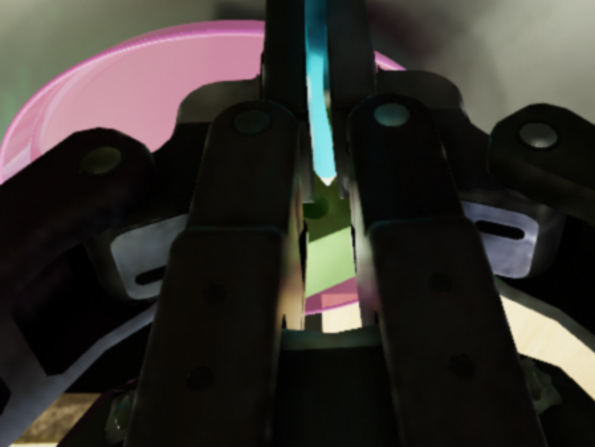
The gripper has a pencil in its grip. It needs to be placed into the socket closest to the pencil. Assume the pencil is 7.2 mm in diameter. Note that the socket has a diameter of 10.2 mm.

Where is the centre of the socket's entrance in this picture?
(313, 205)
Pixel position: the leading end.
(327, 184)
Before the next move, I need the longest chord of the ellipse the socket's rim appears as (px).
32 px
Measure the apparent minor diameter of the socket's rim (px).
26 px
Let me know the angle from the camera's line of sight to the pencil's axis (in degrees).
20°
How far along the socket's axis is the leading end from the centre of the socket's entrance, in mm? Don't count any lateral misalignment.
15.2 mm
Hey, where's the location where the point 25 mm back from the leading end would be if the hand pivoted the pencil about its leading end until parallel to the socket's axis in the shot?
(339, 129)
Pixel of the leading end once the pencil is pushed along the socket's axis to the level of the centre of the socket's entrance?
(321, 213)
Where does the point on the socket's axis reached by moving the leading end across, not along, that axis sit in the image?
(319, 176)
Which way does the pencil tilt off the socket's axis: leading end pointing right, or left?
Right
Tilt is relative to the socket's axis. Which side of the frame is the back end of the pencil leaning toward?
Left
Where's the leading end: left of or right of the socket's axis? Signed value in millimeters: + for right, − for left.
3.0
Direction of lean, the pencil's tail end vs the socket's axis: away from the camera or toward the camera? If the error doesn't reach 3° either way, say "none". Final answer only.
Toward
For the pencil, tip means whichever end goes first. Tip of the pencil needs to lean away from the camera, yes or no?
No
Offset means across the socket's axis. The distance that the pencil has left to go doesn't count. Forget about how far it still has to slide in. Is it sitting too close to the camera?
Yes
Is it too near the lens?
Yes
